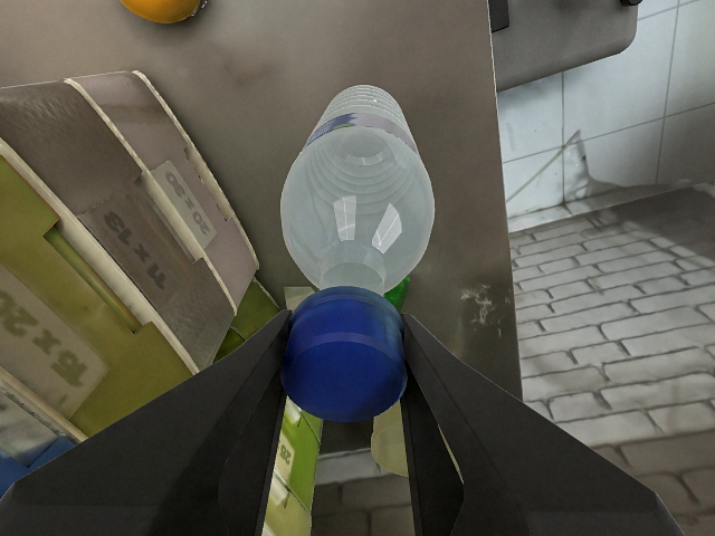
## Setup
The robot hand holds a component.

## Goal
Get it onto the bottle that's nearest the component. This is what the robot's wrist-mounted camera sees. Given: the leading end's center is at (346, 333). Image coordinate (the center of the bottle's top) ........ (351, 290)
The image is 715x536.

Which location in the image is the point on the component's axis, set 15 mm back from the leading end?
(344, 370)
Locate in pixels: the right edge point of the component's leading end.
(403, 337)
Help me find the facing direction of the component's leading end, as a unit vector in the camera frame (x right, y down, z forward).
[0.01, -0.51, 0.86]
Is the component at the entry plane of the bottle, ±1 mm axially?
no
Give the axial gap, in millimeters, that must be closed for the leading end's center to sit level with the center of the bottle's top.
33 mm
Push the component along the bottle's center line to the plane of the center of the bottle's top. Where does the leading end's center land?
(351, 274)
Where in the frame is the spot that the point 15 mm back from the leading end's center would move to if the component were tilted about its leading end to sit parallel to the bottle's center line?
(343, 371)
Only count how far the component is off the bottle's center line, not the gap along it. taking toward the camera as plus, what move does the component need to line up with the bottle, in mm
-8 mm
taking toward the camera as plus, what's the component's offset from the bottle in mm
+8 mm
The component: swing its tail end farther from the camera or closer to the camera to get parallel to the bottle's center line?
farther
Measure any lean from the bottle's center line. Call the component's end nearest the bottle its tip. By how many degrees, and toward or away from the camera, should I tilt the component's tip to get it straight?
2 degrees, toward the camera.
